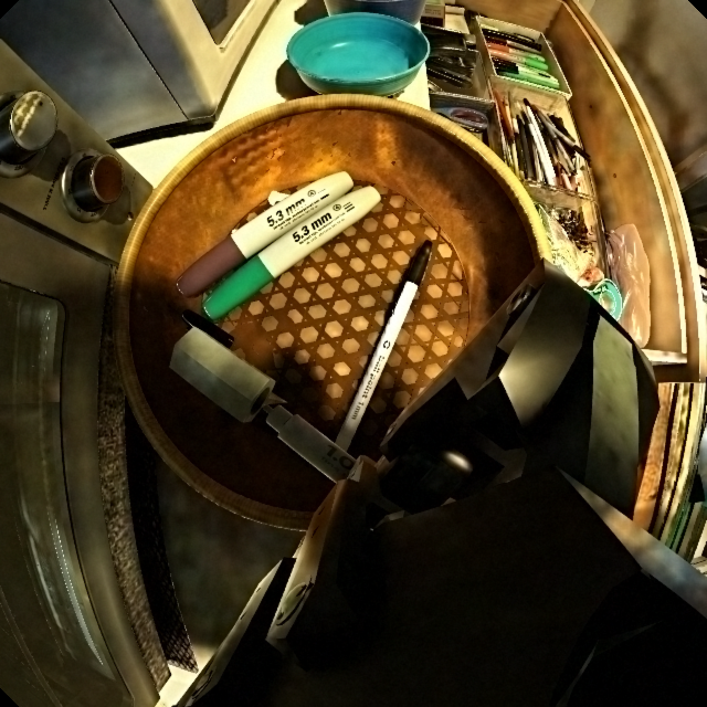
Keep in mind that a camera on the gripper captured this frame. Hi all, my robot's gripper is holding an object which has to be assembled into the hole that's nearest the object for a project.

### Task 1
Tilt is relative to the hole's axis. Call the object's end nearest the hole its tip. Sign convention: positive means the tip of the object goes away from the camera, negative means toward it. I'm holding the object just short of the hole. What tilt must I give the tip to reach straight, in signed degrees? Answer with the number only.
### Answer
-8
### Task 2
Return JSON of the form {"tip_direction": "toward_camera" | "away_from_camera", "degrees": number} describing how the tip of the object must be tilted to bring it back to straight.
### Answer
{"tip_direction": "toward_camera", "degrees": 8}
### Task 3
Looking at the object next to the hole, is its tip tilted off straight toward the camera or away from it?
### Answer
Its tip is tilted off away from the camera.
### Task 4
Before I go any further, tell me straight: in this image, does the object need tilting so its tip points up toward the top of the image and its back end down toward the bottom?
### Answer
No
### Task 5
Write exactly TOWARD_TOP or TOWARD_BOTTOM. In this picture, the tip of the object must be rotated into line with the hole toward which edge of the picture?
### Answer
TOWARD_BOTTOM
